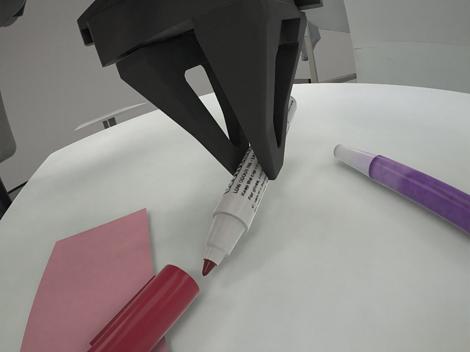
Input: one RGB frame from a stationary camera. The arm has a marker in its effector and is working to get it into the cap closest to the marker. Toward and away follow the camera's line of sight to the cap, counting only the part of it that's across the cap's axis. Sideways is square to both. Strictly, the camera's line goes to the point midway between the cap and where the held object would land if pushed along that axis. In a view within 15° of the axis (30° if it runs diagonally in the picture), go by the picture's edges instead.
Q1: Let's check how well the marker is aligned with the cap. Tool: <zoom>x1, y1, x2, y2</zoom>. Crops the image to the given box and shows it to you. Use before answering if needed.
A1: <zoom>150, 212, 290, 352</zoom>
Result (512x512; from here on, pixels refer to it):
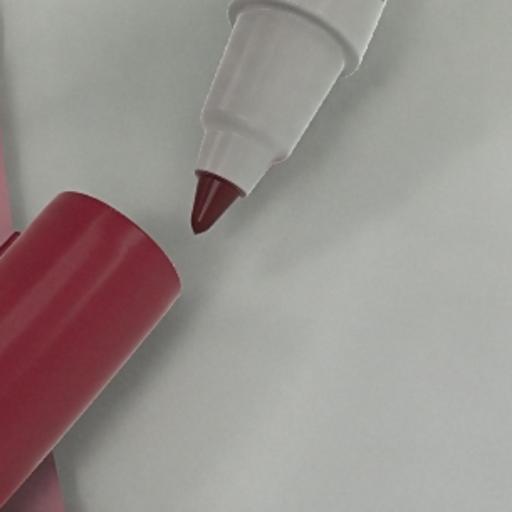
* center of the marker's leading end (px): (194, 235)
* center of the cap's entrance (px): (117, 246)
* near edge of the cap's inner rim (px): (132, 224)
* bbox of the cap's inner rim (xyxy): [62, 196, 174, 292]
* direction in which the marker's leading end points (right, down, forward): [-0.38, 0.70, -0.60]
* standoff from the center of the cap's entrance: 6.1 mm
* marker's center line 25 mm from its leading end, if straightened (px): (309, 83)
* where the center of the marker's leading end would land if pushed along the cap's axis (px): (160, 278)

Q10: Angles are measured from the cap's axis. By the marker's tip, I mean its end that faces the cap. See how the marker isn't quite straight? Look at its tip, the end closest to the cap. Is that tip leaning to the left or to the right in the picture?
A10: Right

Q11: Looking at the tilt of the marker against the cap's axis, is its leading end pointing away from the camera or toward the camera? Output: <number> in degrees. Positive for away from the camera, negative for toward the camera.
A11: 13

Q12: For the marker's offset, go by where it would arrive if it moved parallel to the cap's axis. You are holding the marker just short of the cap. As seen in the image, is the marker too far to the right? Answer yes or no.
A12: Yes
